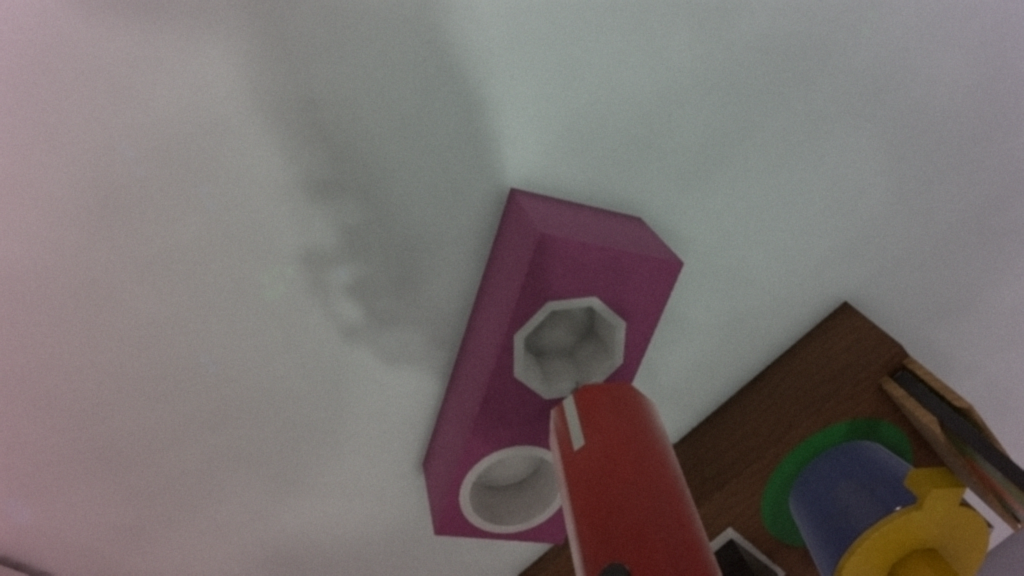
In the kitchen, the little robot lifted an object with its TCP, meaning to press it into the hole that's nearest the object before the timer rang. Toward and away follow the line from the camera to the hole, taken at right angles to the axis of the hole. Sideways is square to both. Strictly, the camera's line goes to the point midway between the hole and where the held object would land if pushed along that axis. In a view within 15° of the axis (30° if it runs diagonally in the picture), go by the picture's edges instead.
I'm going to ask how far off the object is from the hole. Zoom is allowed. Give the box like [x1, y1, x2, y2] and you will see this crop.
[410, 156, 830, 576]
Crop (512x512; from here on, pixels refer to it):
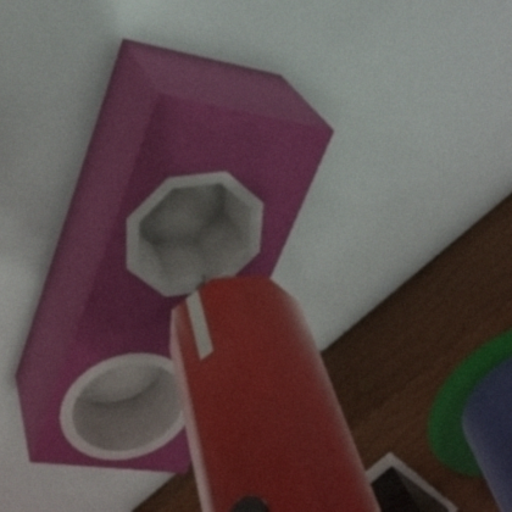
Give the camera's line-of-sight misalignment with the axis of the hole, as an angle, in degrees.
36 degrees
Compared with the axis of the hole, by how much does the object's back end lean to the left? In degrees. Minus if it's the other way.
8
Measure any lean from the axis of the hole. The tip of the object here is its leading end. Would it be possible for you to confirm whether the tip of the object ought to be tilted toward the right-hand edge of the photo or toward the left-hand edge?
It ought to be tilted toward the left-hand edge.
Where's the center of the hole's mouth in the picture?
(195, 235)
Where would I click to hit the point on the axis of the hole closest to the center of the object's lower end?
(218, 280)
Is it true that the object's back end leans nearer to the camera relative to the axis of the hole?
No
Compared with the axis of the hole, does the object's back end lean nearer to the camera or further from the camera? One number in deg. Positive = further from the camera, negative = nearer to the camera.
2
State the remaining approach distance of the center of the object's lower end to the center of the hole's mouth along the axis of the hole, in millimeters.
23.6 mm
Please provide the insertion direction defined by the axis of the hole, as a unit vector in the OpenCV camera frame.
[-0.21, -0.46, 0.86]
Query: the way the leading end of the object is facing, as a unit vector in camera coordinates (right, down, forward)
[-0.10, -0.55, 0.83]
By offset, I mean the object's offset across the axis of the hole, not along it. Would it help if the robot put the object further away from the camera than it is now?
No
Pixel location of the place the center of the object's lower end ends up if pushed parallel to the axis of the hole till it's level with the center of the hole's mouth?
(199, 242)
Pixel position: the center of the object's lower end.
(223, 287)
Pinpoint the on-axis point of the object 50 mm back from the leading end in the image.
(263, 428)
